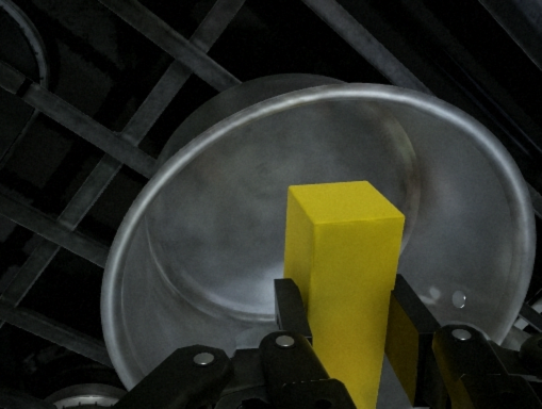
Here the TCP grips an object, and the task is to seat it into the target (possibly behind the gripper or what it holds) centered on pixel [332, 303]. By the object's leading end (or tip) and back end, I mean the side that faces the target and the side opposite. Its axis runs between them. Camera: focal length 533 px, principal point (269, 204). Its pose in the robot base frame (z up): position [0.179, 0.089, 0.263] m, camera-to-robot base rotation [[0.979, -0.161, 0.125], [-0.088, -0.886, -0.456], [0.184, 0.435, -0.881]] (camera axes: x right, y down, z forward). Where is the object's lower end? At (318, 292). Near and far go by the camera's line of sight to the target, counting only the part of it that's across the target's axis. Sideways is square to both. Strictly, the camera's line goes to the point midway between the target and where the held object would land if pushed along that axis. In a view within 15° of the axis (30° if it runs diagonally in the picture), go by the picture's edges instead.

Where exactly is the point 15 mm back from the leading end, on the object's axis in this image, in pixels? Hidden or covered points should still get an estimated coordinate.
(334, 319)

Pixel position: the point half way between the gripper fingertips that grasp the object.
(336, 306)

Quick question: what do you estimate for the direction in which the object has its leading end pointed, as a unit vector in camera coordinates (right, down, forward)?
[-0.24, -0.41, 0.88]

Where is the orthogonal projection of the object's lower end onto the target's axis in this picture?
(335, 308)

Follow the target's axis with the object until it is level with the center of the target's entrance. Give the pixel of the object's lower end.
(316, 287)

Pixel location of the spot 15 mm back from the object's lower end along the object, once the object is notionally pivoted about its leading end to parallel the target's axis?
(331, 320)

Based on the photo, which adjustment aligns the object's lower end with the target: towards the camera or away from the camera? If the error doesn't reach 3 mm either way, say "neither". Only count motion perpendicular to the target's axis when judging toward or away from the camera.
away

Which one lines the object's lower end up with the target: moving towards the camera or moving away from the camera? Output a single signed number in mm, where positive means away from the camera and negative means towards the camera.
9.2

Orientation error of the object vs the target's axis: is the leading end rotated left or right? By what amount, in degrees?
4° left

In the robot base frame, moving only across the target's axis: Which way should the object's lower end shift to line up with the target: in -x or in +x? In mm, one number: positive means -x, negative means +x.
-5.5

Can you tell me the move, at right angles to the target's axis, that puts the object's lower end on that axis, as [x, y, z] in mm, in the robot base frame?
[5.5, -7.9, 0.0]

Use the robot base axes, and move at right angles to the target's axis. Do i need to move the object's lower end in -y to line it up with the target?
yes
